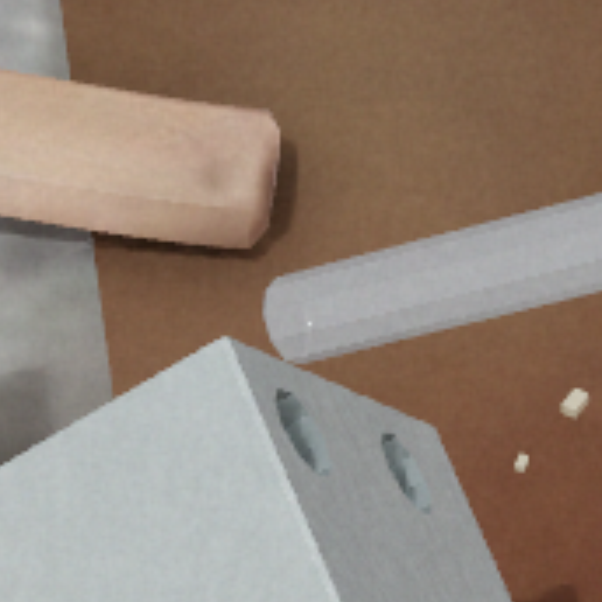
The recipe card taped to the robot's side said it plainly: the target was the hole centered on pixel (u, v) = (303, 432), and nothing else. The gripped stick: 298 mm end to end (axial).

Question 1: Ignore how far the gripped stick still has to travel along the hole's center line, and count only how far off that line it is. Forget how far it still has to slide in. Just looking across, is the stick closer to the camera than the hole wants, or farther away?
farther away
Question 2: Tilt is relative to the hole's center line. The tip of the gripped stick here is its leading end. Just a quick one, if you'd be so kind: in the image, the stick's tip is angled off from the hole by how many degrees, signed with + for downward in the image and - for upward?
-14°
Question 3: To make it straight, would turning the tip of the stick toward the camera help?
Yes
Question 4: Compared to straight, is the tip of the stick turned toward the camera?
No
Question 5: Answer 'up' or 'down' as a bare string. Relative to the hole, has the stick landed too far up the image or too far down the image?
up
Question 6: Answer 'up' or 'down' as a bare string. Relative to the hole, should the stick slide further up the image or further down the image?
down
